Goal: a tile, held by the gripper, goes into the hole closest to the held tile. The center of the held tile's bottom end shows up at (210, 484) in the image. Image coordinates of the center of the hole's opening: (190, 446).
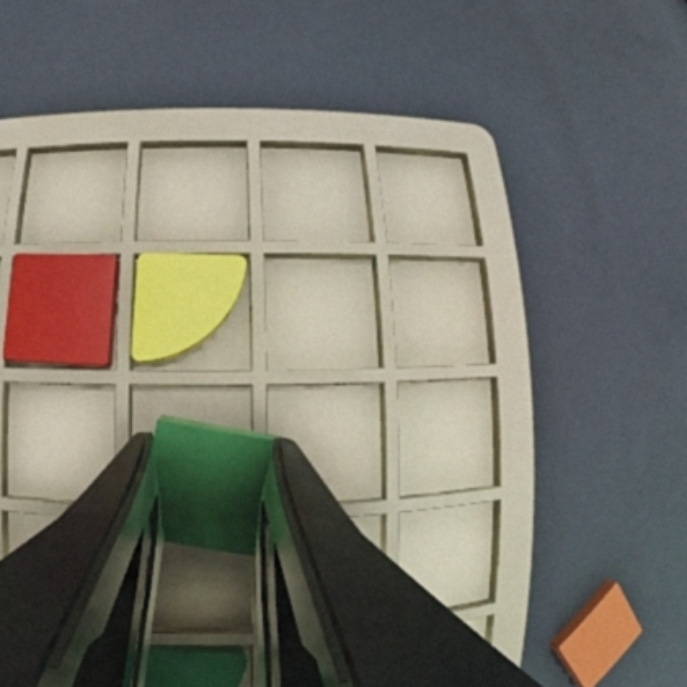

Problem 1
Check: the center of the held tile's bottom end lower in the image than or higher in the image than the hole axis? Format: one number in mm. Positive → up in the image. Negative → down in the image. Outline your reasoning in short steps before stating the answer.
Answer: Leading end at (210, 484), hole at (190, 446)
Gap along the axis ≈ 5.3 mm
Pushed straight in, it lands at (210, 481)
Its miss has a component of 34.2 px down in the image
Scale that way ≈ 4.62 px/mm
Offset = 34.2 / 4.62 = 7.4 mm
So: -7.4
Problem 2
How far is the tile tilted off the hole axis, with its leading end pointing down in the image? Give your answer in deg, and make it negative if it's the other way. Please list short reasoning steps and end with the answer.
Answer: Leading end at (210, 484)
10 mm back along its center line: (209, 501)
If it were straight, that would be at (210, 490)
The difference has a component of 10.7 px down in the image
At about 5.27 px/mm, that's 10.7 / 5.27 = 2.0 mm
Its rear end leans asin(2.0 / 10) = 12° that way, so its leading end points up in the image
So: -12
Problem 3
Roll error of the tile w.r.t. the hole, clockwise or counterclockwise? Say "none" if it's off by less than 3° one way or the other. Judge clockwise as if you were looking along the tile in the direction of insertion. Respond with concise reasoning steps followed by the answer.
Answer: Across its leading end, its midline runs from (149, 472) to (271, 493)
Matched to the hole, that would run from (148, 483) to (272, 483)
So it's rolled about 11° clockwise
So: Clockwise
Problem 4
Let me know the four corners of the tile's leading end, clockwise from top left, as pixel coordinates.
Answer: (159, 413), (283, 435), (259, 547), (140, 527)
